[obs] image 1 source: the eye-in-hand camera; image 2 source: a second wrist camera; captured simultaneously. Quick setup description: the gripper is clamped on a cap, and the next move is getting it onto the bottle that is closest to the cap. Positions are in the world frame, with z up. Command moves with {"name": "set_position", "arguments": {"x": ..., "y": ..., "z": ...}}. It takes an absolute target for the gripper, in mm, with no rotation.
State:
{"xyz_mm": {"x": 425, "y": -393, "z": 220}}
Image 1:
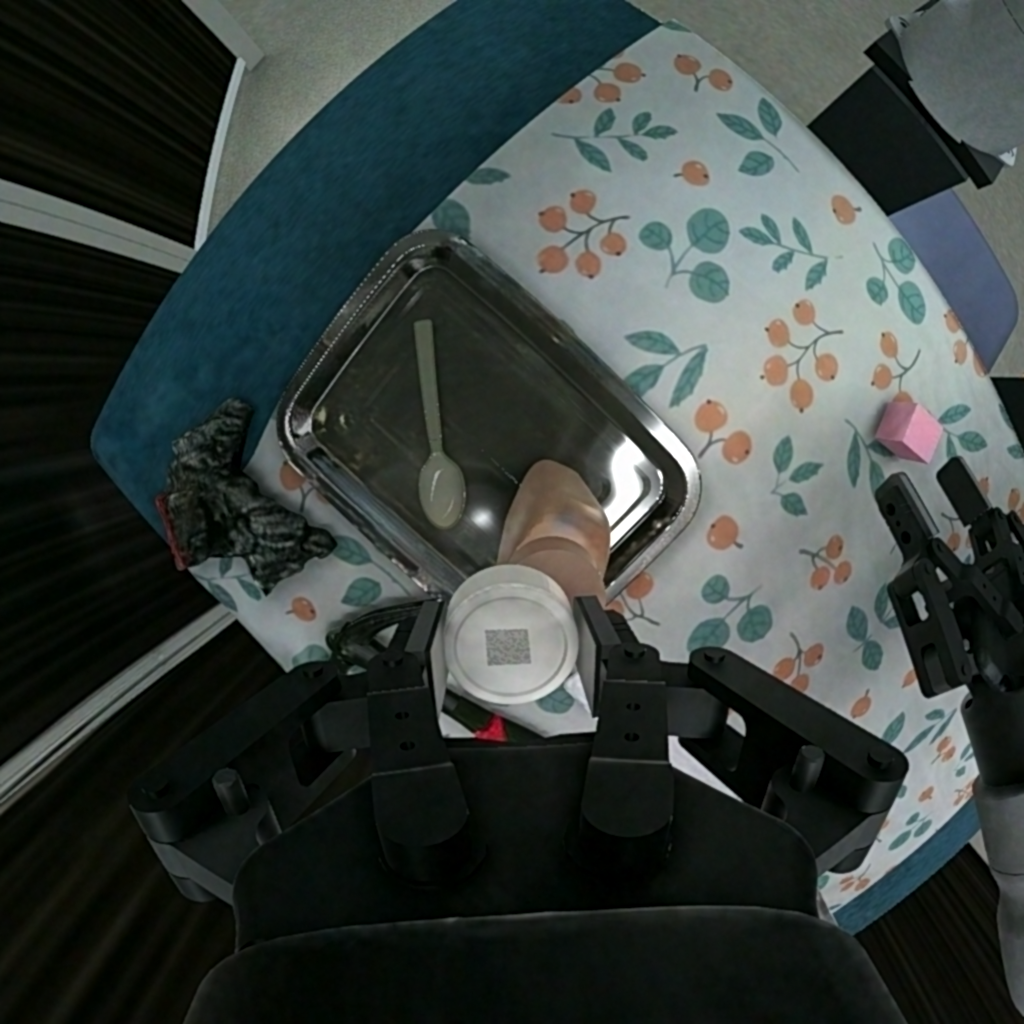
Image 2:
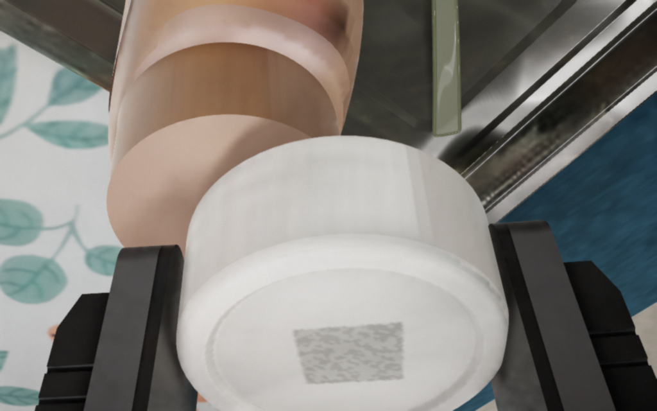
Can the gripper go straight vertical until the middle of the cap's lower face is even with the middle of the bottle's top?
{"name": "set_position", "arguments": {"x": 425, "y": -393, "z": 207}}
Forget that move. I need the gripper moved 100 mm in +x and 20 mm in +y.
{"name": "set_position", "arguments": {"x": 525, "y": -373, "z": 220}}
